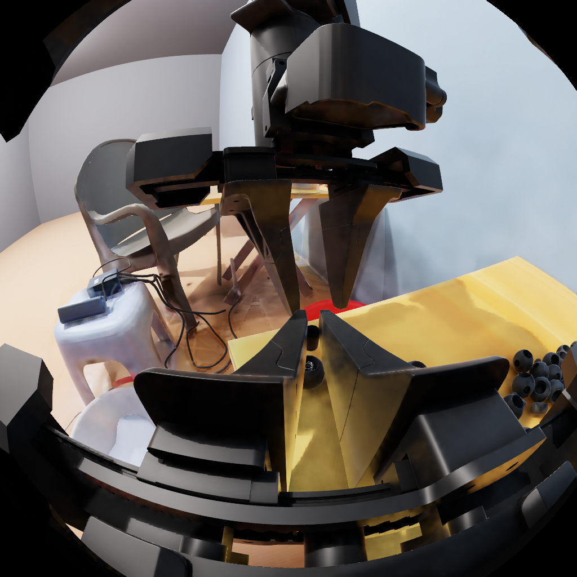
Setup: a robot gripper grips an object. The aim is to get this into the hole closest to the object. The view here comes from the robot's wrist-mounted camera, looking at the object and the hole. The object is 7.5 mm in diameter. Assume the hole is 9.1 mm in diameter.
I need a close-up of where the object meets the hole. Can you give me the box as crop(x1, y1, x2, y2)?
crop(270, 300, 370, 400)
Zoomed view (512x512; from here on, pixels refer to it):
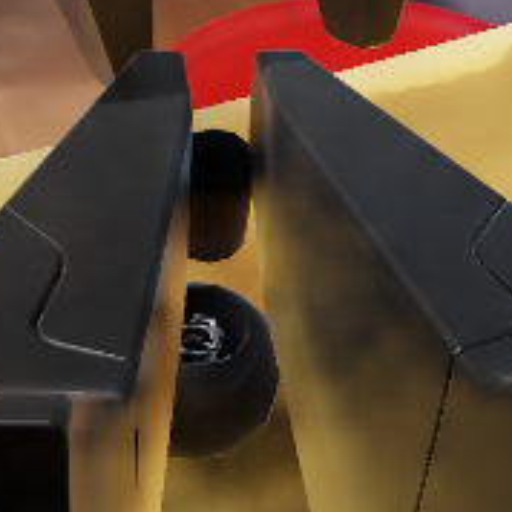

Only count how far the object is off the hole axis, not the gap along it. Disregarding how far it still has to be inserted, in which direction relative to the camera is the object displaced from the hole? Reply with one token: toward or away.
away

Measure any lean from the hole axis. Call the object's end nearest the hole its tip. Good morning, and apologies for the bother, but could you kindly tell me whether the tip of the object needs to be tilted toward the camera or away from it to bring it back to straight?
Toward

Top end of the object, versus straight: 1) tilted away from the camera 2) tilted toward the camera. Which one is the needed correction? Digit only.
1

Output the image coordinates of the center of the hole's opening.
(199, 323)

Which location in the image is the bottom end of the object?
(207, 231)

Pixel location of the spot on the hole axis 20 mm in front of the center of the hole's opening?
(220, 169)

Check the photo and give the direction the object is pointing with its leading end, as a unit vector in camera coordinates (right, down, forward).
[0.01, 0.70, 0.71]

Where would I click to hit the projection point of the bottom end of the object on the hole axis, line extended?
(202, 300)

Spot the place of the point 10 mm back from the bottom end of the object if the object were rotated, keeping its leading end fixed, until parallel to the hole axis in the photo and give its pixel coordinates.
(217, 156)
